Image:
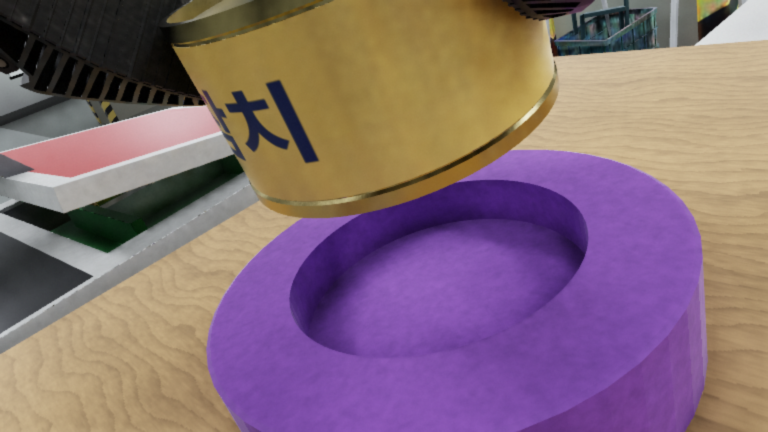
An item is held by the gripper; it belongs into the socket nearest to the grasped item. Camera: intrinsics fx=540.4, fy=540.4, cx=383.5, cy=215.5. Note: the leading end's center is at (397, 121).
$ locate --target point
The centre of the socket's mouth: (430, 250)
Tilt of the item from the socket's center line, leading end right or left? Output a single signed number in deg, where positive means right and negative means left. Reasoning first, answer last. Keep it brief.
Leading end at (397, 121)
20 mm back along its center line: (366, 41)
If it were straight, that would be at (372, 37)
The difference has a component of 5.9 px left
At about 4.55 px/mm, that's 5.9 / 4.55 = 1.3 mm
Its tail end leans asin(1.3 / 20) = 4° that way, so its leading end points right
So: 4
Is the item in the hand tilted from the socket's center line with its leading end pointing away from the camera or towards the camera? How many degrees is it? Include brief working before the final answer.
If it were straight, the item would be seen about 74° from end-on
It's seen about 68° from end-on
Its tail end leans 74 - 68 = 6° towards the camera, so its leading end points away from the camera
So: Away, 6°
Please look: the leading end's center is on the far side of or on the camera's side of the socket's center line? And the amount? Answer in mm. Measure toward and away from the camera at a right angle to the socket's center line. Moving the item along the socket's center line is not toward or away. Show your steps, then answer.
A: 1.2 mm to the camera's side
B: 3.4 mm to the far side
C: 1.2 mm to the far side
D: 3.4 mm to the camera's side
Leading end at (397, 121), socket at (430, 250)
Gap along the axis ≈ 34.5 mm
Pushed straight in, it lands at (434, 242)
Its miss has a component of 6.6 px away from the camera
Scale that way ≈ 1.92 px/mm
Offset = 6.6 / 1.92 = 3.4 mm
So: B
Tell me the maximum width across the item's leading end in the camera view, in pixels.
324 px
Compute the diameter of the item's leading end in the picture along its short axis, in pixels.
126 px
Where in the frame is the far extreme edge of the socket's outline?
(413, 192)
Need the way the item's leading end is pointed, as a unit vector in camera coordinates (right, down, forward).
[0.35, 0.79, 0.51]
